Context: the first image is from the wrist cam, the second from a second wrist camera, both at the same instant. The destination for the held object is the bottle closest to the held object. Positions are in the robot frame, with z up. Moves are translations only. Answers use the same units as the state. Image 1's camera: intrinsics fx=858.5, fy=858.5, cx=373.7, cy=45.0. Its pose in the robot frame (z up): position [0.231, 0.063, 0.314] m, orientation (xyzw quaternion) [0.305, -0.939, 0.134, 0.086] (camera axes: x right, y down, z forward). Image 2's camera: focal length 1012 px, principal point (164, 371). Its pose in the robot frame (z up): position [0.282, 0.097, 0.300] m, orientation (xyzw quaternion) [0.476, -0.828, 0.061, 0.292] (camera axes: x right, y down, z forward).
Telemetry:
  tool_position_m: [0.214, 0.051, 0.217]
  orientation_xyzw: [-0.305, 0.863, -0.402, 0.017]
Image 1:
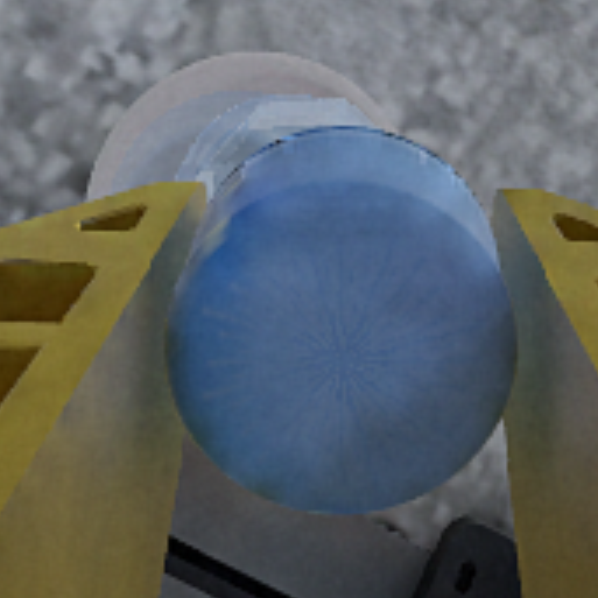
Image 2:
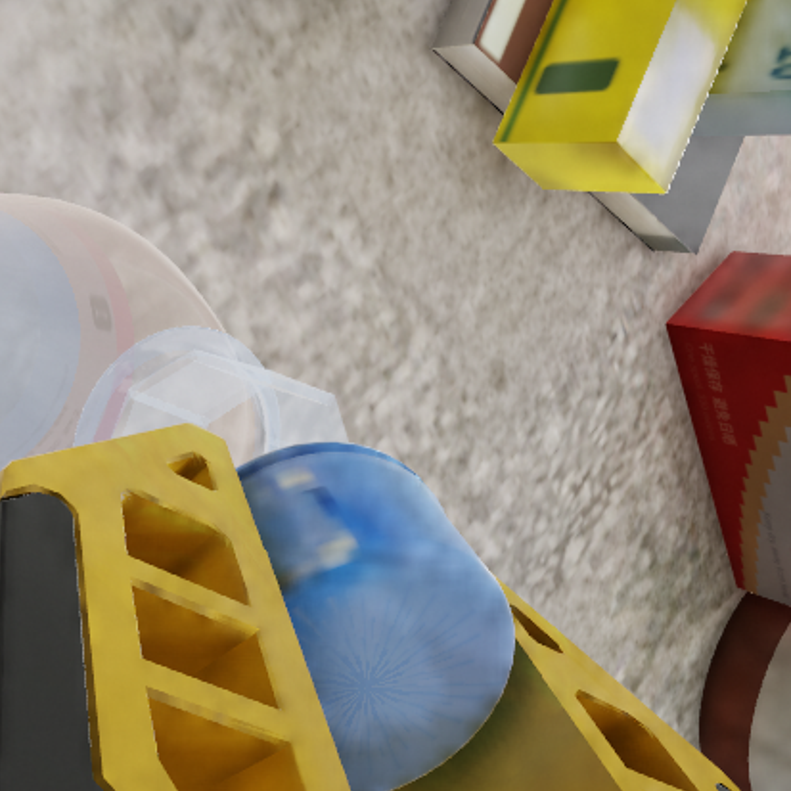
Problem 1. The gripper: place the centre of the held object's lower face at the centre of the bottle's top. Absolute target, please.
[0.220, 0.047, 0.209]
